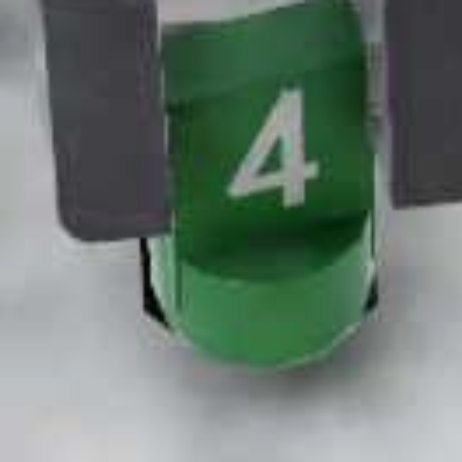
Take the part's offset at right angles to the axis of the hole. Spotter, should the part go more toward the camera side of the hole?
No
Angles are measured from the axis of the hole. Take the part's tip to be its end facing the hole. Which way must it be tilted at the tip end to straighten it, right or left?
left
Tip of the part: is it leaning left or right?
Right.
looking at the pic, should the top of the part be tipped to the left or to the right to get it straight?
right
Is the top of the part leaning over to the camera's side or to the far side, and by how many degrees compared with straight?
To the far side, 5 degrees.
